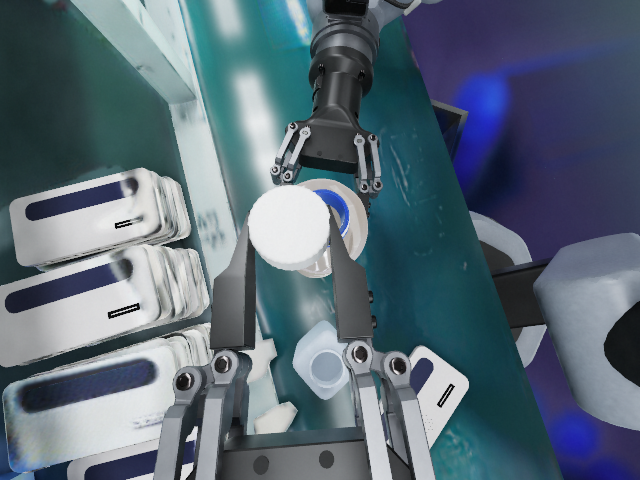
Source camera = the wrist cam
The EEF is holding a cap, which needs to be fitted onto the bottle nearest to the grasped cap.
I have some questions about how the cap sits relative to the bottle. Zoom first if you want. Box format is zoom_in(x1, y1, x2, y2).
zoom_in(190, 160, 360, 330)
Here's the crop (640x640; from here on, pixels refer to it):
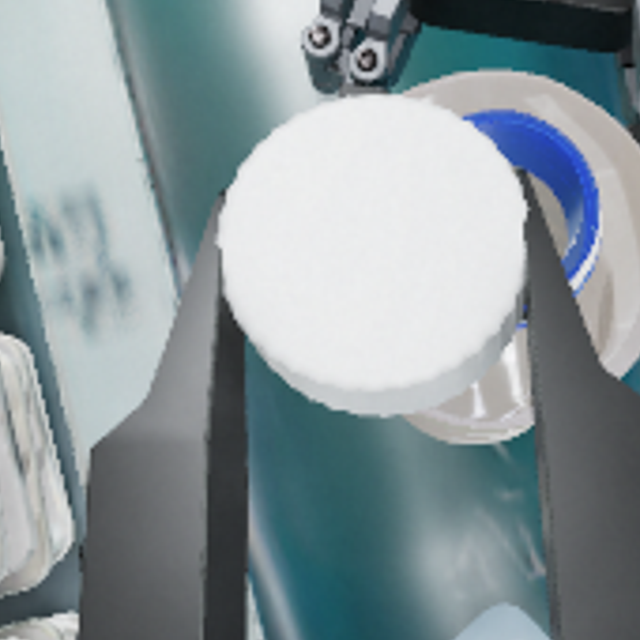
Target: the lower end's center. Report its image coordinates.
[384, 274]
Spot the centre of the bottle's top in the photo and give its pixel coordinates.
[500, 203]
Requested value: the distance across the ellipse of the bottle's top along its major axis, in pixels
195 px
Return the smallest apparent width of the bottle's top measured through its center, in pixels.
188 px
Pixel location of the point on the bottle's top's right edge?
[597, 203]
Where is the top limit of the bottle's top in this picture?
[500, 108]
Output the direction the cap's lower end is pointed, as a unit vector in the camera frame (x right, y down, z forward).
[0.00, 0.28, 0.96]
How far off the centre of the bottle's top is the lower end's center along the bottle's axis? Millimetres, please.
Can't tell exactly when looking along the axis: probably 14 to 33 mm. A side view would help.
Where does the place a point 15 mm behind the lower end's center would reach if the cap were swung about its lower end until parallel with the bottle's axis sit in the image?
[376, 253]
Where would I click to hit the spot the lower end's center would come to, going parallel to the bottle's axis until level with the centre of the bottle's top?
[396, 305]
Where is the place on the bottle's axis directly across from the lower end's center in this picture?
[509, 153]
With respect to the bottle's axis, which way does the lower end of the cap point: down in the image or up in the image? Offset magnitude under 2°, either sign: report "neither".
Down
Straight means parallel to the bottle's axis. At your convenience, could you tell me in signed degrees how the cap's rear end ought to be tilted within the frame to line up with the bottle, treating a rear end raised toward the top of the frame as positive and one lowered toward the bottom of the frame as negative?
-8°
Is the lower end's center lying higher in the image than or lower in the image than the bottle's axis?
Lower
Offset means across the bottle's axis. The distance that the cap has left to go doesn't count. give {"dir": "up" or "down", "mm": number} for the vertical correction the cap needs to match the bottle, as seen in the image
{"dir": "up", "mm": 16.0}
